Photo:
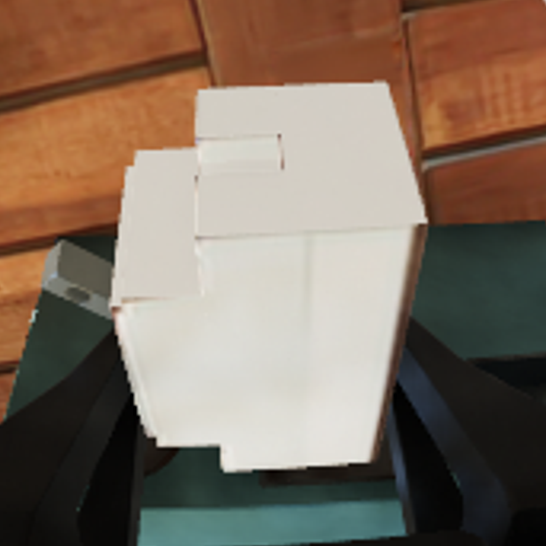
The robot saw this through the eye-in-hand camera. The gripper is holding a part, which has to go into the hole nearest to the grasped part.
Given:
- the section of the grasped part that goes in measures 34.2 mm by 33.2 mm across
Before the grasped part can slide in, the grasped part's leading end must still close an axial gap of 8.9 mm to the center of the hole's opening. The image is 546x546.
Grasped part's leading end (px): [294, 402]
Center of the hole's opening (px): [335, 421]
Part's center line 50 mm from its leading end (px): [297, 267]
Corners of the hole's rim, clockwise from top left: [261, 374], [393, 368], [419, 472], [267, 481]
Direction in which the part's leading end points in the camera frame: [0.03, 0.74, 0.68]
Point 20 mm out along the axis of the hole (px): [339, 360]
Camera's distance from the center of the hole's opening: 19.7 cm
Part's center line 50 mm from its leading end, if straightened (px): [299, 217]
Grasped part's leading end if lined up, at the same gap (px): [337, 395]
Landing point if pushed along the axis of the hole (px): [294, 428]

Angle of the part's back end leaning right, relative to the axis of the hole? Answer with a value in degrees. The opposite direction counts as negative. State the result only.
0

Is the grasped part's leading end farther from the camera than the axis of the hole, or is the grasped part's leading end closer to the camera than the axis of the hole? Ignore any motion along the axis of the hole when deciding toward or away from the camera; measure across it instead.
Closer

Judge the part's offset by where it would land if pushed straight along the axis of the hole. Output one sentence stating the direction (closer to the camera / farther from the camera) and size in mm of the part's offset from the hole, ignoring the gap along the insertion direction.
The part is 2.9 mm closer to the camera.

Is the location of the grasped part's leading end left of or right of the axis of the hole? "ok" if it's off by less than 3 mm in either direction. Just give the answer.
Left

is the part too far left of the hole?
yes

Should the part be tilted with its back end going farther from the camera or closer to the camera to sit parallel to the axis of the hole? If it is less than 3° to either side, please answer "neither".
Farther

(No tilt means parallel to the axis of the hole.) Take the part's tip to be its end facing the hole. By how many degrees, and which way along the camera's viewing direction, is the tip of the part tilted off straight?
16° away from the camera
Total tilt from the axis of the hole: 16°
